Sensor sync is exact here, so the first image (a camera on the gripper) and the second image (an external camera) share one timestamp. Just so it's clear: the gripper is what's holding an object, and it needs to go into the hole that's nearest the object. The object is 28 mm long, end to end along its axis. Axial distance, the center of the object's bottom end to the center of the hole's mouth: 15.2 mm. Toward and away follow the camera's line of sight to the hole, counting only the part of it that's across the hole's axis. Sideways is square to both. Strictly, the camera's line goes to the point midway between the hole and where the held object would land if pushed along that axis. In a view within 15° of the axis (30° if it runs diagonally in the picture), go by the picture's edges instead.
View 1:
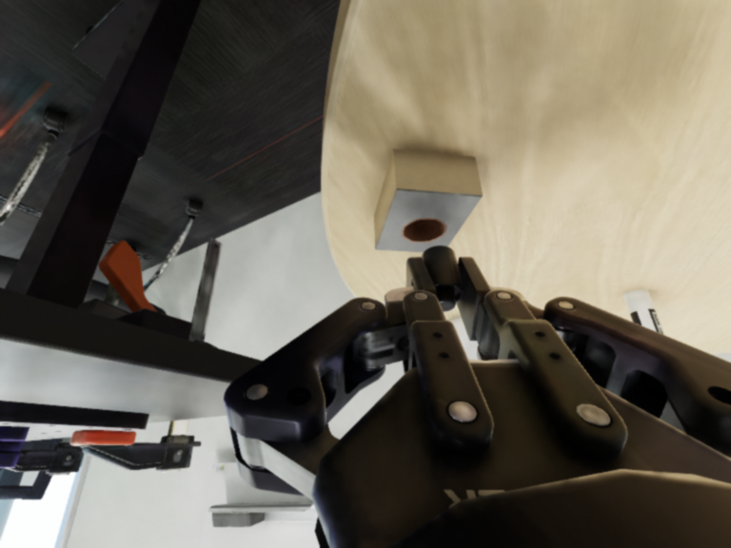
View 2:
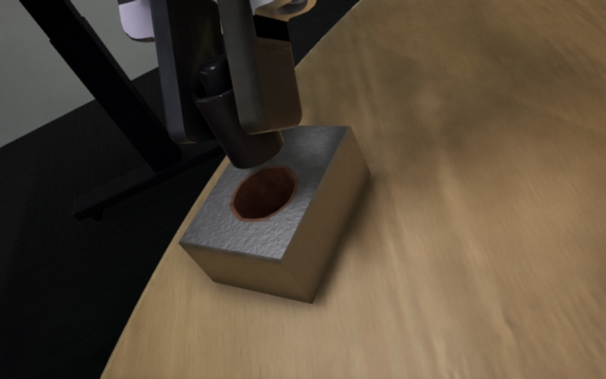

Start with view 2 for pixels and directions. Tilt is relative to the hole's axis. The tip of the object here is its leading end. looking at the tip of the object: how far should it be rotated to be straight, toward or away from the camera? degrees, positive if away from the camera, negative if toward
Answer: +10°
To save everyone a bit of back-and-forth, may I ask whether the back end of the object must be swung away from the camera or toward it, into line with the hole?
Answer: Toward
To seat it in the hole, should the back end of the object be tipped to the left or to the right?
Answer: left
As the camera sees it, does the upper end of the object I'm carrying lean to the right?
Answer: Yes
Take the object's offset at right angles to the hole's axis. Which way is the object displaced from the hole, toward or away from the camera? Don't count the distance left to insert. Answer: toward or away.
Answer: toward
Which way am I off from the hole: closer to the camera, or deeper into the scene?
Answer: Closer to the camera.
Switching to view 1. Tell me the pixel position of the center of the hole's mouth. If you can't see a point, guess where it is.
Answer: (423, 230)
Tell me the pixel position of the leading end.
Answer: (438, 256)
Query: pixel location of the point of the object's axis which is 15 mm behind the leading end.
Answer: (441, 281)
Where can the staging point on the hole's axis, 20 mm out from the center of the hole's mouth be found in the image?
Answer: (427, 266)
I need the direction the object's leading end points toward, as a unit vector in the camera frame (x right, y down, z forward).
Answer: [0.02, -0.80, 0.60]
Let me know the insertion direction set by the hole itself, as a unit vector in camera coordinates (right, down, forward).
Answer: [-0.02, -0.90, 0.44]
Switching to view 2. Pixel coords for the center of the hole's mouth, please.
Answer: (263, 192)
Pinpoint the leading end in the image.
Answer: (258, 152)
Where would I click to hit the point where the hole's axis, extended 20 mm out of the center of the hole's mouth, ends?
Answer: (233, 145)
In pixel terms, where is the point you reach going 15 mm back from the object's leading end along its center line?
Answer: (235, 106)
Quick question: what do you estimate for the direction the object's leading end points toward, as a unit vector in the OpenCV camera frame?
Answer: [0.35, 0.78, 0.52]
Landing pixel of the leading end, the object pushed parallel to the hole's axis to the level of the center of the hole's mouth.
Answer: (279, 188)
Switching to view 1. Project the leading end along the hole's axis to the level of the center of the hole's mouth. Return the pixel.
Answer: (434, 229)
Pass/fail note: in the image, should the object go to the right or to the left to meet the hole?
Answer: To the left
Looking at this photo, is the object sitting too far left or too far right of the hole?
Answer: It's sitting too far right.
